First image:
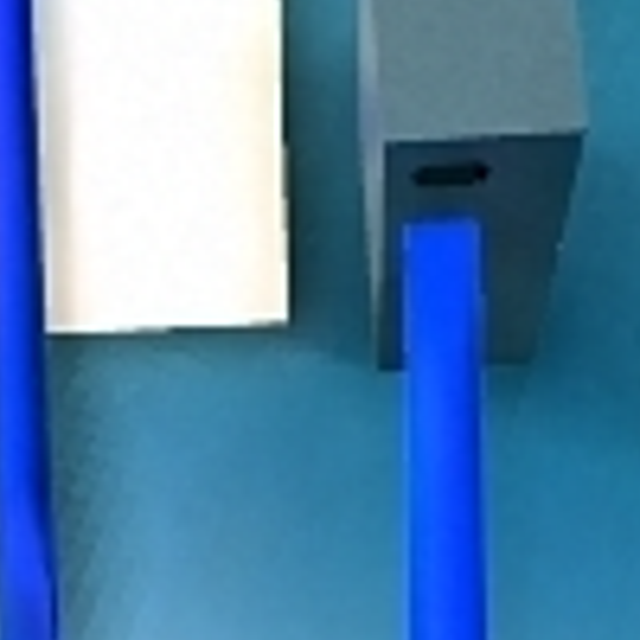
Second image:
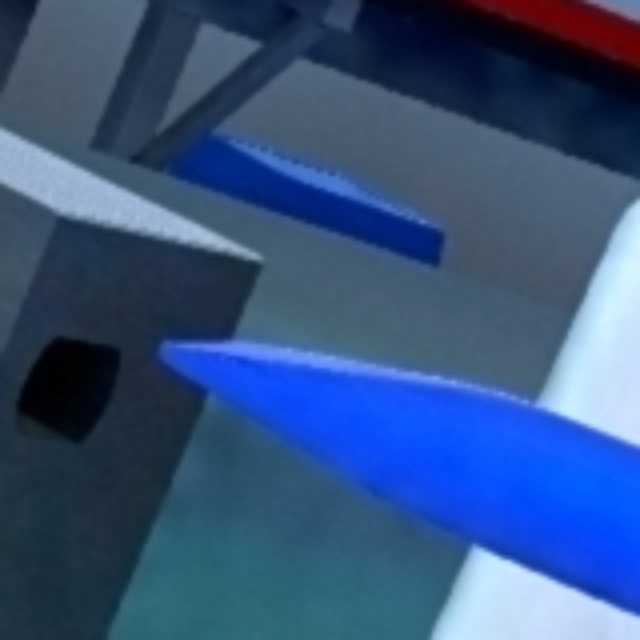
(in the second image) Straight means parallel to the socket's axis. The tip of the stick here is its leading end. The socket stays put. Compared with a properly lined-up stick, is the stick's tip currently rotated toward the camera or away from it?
The tip is rotated 4° away from the camera.
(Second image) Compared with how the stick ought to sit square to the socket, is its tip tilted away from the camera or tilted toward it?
Away from the camera
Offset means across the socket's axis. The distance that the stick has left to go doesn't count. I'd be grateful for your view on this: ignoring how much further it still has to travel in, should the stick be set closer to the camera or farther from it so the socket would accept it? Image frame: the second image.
farther
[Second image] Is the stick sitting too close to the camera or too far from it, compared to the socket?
Too close
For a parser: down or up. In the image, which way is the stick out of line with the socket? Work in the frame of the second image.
up
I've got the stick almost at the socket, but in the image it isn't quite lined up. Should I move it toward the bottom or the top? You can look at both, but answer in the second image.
bottom
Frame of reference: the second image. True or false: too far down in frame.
False
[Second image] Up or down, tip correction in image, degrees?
Up 4°
